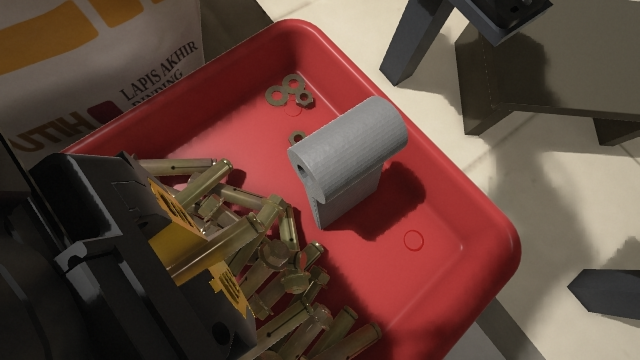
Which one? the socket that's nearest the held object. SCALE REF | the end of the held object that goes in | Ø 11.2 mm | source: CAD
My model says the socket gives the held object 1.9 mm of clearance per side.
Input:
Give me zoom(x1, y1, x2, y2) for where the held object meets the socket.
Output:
zoom(170, 140, 340, 310)
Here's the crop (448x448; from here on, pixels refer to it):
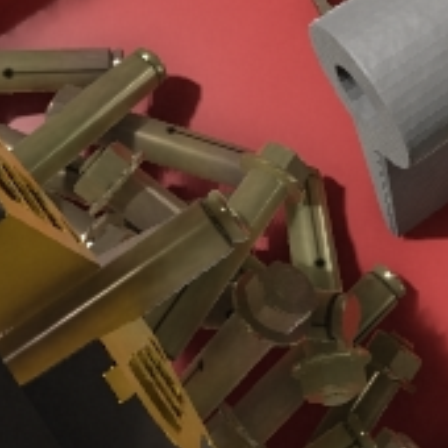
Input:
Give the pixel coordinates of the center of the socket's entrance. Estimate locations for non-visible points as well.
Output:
[357, 97]
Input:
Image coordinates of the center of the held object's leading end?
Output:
[233, 212]
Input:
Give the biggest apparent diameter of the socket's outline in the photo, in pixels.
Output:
79
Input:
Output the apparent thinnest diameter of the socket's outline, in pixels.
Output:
16
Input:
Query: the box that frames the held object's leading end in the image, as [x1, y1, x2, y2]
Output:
[216, 188, 250, 236]
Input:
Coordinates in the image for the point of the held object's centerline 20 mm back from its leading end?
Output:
[139, 279]
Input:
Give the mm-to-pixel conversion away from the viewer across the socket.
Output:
1.1
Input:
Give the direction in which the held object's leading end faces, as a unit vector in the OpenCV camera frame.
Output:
[0.80, -0.57, 0.21]
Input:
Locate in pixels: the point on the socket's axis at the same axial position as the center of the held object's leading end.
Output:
[218, 190]
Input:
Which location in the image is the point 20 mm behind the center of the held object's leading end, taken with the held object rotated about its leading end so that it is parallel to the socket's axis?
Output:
[137, 277]
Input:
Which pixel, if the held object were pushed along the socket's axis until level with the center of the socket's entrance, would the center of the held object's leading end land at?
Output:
[369, 119]
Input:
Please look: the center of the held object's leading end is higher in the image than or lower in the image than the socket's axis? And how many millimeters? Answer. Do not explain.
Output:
4.8 mm lower
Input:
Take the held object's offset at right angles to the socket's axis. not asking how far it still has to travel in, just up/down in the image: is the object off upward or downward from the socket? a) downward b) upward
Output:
a
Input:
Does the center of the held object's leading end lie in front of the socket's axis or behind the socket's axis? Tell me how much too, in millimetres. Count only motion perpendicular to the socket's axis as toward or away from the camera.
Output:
Unclear from this view: probably between 7.0 mm in front and 4.0 mm behind. A closer look or another angle would help.
